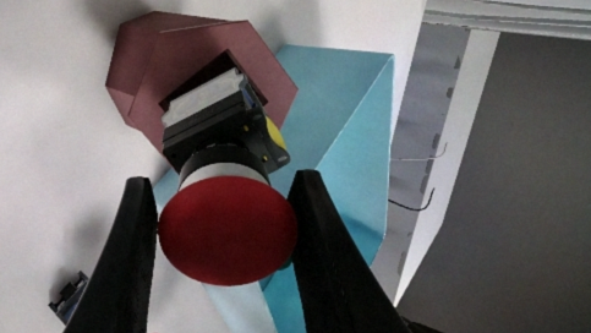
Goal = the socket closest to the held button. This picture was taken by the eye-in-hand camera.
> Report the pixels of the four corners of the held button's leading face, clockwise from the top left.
(167, 101), (236, 64), (267, 116), (201, 149)
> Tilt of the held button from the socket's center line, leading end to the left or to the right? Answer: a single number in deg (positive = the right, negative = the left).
+4
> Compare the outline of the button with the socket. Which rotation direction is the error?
Clockwise
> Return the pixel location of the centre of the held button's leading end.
(217, 109)
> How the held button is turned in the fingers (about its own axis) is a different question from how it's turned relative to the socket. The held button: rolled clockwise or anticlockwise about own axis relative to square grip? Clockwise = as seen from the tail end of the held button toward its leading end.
anticlockwise
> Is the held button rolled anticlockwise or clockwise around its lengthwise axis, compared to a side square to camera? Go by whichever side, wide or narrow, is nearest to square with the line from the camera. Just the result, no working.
anticlockwise
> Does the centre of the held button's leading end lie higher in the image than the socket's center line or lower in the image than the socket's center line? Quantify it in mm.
lower, 0.3 mm
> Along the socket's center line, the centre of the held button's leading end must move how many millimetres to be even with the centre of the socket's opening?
Unclear when looking along the axis: about 0 to 15 mm. A look from the side would settle it.
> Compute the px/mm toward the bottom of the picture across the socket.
2.1
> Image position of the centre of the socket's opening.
(213, 102)
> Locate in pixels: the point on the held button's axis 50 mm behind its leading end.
(222, 181)
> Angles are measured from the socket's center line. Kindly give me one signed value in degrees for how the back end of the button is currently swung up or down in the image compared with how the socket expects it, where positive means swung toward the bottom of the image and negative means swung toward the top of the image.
+16°
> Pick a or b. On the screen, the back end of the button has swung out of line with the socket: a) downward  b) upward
a
